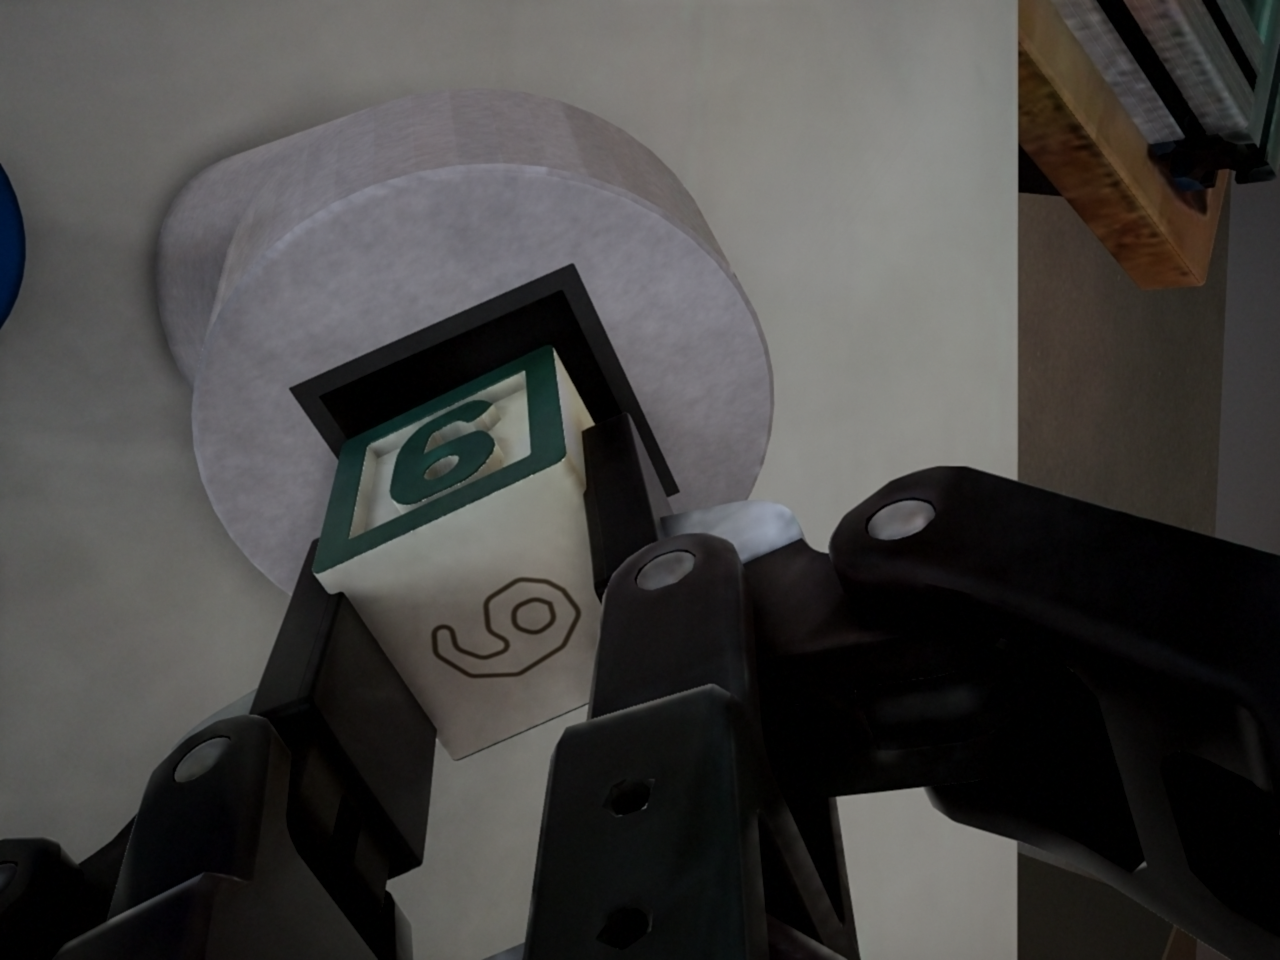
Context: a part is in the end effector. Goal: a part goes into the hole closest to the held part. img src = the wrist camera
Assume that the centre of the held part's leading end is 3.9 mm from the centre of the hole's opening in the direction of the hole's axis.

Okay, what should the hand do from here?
Tilt the part's tail end 3° to the right and 7° away from the viewer, pivoting on its leading end. Turn it 2° clockwise, as seen from its tail end. Shift the part 4 mm toward the viewer. Then guide it straight in.
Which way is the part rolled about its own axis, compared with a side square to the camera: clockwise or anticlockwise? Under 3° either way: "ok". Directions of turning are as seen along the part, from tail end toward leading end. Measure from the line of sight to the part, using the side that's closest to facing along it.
anticlockwise
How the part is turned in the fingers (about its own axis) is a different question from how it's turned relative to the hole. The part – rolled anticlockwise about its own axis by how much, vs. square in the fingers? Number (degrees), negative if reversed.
+2
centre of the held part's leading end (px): (501, 485)
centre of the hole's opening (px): (496, 443)
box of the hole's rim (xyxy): [316, 289, 657, 576]
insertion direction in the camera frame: [-0.18, -0.58, 0.79]
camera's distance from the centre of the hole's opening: 15.3 cm
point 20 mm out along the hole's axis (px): (510, 538)
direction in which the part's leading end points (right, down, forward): [-0.12, -0.49, 0.86]
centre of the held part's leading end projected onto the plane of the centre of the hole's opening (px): (499, 468)
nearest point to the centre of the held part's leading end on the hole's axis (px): (499, 460)
